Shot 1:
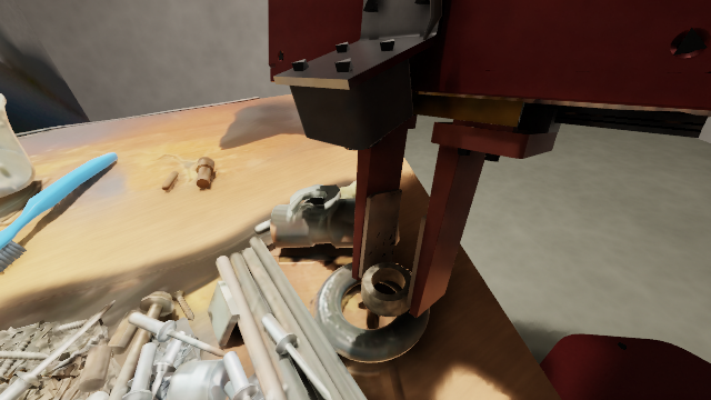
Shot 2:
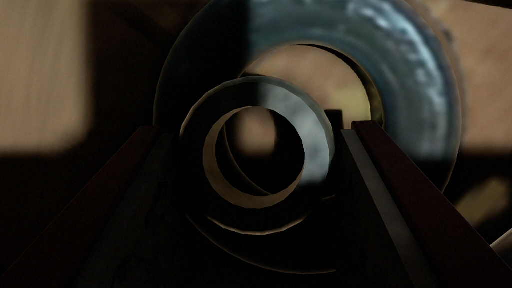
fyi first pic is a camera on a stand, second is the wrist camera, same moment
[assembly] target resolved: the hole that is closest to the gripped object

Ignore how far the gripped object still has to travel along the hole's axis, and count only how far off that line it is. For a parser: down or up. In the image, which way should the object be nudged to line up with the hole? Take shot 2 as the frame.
up
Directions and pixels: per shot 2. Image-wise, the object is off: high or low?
Low
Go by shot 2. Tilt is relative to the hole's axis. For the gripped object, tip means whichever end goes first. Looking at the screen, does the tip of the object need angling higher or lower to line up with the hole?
Lower
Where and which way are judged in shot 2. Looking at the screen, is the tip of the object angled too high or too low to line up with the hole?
Too high
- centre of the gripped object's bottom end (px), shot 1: x=387, y=293
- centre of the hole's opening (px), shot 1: x=369, y=296
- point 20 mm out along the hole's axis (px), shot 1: x=366, y=265
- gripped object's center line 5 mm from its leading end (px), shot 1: x=387, y=285
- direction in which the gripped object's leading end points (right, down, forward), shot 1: [0.03, 0.82, 0.57]
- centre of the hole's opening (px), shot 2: x=303, y=123
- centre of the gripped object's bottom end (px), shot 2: x=260, y=151
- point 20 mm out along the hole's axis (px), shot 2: x=308, y=124
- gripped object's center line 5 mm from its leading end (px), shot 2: x=256, y=155
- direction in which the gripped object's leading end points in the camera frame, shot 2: [0.12, -0.09, 0.99]
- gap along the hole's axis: 3.8 mm
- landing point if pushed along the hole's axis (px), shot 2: x=261, y=149
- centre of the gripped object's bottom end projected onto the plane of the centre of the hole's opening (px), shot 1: x=387, y=298
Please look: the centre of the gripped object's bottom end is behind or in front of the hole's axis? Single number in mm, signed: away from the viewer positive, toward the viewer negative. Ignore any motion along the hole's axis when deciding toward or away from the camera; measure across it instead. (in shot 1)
-1.6
